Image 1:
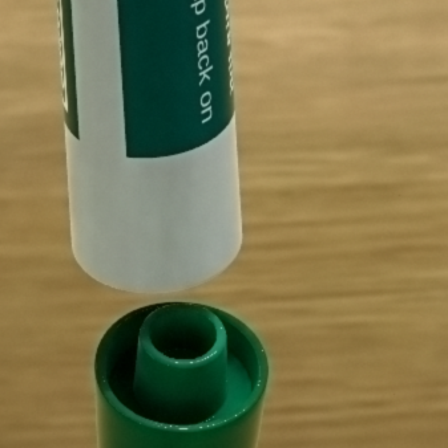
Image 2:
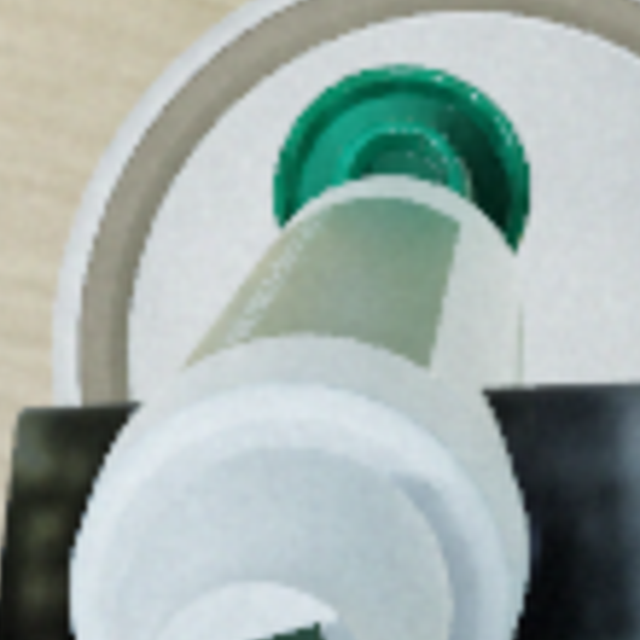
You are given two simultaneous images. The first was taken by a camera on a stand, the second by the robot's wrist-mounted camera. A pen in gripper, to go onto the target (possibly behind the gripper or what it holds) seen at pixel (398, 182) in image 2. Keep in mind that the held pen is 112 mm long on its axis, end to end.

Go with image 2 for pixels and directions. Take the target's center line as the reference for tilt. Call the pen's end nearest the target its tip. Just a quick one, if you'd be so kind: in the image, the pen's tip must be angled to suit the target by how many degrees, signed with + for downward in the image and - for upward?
+12°

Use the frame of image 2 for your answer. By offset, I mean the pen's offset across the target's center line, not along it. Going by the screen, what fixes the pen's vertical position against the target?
Bring it higher
